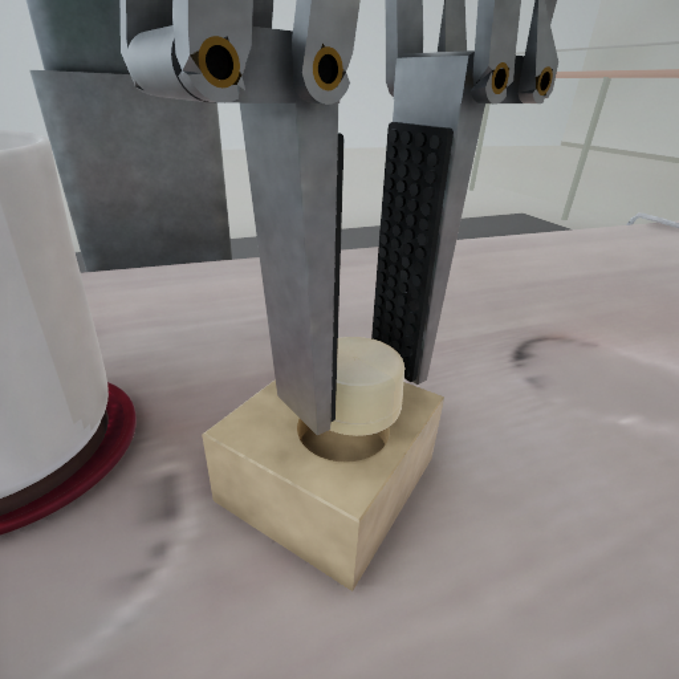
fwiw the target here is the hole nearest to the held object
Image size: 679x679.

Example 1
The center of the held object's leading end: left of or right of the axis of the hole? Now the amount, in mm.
right, 2.9 mm
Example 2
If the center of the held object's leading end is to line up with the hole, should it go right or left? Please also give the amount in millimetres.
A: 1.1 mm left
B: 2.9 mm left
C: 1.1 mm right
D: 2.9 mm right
B
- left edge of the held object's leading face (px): x=306, y=400
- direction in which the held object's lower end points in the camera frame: [-0.03, 0.86, 0.51]
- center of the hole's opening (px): x=343, y=427
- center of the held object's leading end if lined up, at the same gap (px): x=344, y=401
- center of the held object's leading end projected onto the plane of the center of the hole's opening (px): x=352, y=429
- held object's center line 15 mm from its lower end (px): x=356, y=364
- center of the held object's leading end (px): x=353, y=403
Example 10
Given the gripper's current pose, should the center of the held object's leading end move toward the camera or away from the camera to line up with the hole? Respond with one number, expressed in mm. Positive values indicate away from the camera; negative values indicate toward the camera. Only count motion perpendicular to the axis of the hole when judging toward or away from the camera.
0.9
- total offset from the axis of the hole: 3.0 mm
